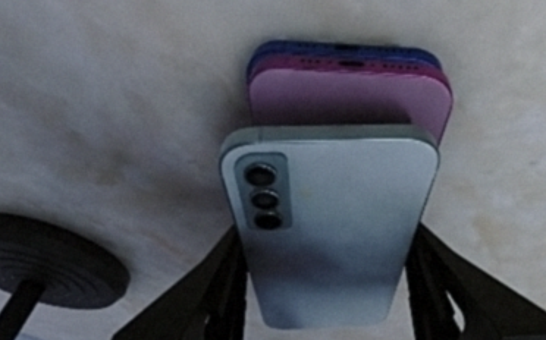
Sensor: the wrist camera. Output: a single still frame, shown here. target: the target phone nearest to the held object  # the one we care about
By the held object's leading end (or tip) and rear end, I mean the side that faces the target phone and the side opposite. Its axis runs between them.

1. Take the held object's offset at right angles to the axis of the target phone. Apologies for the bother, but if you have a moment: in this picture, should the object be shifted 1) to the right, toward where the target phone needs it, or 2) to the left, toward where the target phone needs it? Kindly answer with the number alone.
1
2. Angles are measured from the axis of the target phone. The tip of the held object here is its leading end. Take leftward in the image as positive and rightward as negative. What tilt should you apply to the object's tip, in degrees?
-8°
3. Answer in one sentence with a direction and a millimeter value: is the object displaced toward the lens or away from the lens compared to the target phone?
It is displaced 8.4 mm away from the lens.
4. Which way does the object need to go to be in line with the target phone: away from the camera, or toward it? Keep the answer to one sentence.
It needs to go toward the camera.
